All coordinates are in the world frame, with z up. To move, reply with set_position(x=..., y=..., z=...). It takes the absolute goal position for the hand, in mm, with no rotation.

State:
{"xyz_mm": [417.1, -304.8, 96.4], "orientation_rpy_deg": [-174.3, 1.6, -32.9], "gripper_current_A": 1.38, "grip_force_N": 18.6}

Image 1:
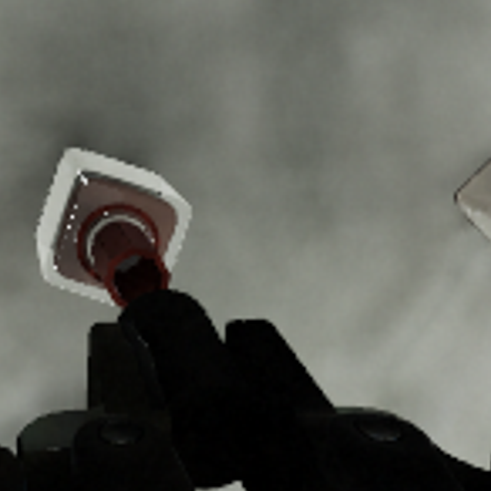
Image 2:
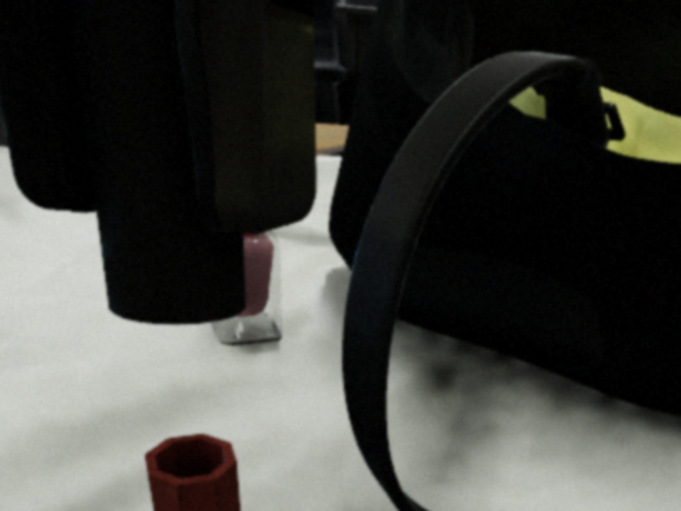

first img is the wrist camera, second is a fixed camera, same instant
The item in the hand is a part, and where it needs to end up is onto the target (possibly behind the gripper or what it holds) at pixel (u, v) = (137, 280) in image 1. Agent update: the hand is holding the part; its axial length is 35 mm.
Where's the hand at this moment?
[417.1, -304.8, 96.4]
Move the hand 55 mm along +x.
set_position(x=472.1, y=-304.8, z=96.4)
